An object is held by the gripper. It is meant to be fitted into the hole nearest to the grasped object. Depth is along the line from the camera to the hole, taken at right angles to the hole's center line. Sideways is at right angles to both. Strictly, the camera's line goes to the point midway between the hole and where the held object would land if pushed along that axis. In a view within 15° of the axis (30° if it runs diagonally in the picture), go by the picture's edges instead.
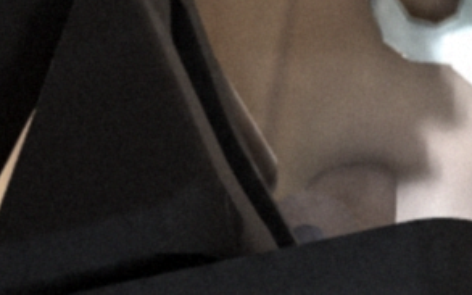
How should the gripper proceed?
Move the object 1.7 mm to the left and 2.2 mm toward the viewer. Then guide it straight in.
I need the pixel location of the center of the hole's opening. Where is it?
(303, 247)
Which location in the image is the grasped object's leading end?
(270, 185)
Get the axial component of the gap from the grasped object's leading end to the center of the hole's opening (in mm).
16.8 mm
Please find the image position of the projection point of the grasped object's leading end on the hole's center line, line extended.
(269, 201)
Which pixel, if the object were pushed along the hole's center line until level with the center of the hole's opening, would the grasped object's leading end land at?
(304, 232)
